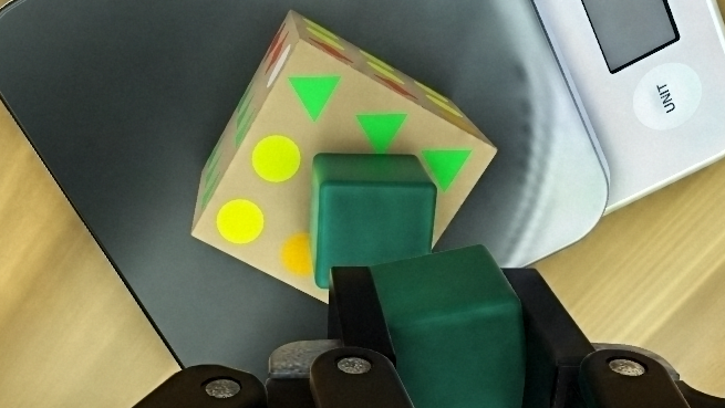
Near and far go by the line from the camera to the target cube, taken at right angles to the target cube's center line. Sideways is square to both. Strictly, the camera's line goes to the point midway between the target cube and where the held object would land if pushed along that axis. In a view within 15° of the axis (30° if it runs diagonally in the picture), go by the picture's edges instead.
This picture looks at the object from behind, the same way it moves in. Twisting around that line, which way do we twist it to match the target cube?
Clockwise.
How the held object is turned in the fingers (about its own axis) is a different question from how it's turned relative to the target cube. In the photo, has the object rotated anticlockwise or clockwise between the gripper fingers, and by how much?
It has rotated 13° anticlockwise between the fingers.
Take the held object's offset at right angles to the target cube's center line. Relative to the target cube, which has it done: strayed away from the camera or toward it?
away
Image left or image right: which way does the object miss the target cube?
Image right
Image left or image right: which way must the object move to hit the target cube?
Image left
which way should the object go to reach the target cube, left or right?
left
